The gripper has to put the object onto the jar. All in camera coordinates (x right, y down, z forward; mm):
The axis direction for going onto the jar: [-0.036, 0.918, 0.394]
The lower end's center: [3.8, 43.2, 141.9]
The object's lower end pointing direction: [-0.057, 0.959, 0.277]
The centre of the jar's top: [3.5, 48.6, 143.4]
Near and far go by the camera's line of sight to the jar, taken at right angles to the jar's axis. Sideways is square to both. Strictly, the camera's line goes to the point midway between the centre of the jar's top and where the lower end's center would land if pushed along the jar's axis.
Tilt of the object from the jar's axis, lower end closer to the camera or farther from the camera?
closer
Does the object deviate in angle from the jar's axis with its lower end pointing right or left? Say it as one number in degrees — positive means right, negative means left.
-1
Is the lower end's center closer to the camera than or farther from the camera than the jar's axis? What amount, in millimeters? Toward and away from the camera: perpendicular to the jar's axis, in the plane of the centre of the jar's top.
farther, 1 mm
